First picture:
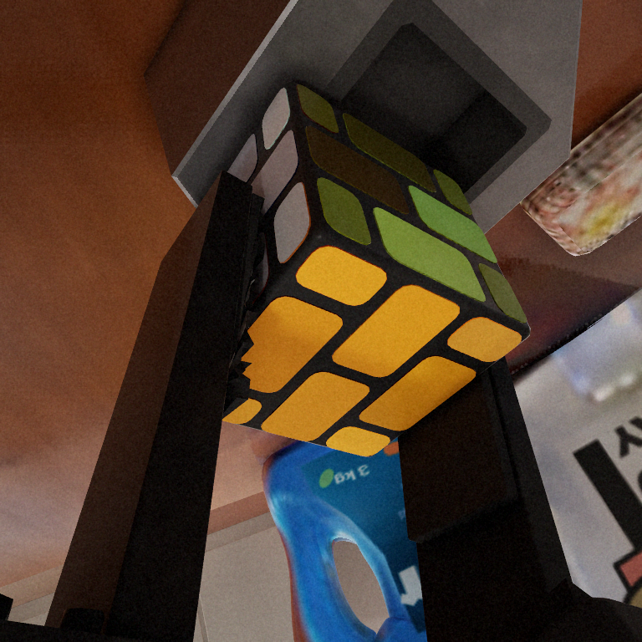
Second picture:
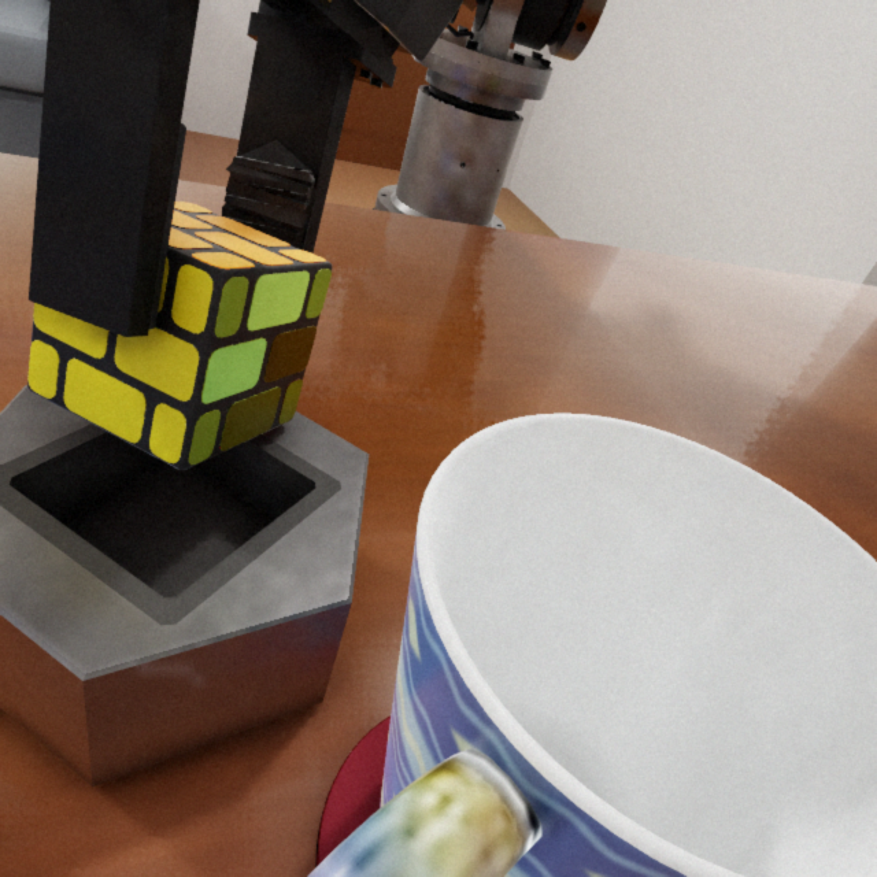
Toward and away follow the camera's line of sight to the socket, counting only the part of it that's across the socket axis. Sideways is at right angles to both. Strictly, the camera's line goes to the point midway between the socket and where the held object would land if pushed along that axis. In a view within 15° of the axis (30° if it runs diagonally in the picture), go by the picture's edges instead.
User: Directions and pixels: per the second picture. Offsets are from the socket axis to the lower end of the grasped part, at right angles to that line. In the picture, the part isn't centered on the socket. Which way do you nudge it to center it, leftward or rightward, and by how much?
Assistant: Rightward, 2 mm
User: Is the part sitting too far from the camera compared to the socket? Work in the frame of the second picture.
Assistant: Yes
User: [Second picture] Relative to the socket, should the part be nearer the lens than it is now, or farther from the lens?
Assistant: Nearer
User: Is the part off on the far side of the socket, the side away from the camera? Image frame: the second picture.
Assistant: Yes
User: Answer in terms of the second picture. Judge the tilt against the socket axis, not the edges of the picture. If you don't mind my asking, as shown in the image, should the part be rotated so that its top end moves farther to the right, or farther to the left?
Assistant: Its top end should move 7.0° farther to the left.
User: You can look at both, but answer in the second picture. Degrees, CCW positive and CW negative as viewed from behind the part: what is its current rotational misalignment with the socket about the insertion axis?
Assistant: 4.7°
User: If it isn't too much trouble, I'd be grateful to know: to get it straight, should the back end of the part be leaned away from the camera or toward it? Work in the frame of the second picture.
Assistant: Toward
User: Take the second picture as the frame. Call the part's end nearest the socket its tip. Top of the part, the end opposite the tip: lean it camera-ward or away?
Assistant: Camera-ward
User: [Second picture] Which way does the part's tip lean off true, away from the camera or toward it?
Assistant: Toward
